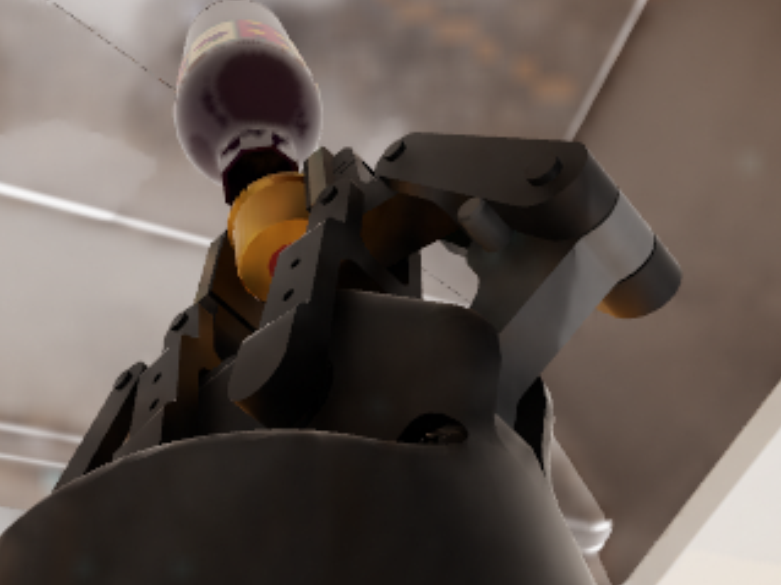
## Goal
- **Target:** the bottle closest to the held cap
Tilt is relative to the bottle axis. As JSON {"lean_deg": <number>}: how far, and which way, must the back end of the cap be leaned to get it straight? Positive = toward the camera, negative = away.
{"lean_deg": 7}

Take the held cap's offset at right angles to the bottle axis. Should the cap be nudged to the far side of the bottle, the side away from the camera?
No

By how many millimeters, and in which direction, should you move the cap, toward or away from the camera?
2.6 mm toward the camera

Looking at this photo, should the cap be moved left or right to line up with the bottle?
It should be moved left.
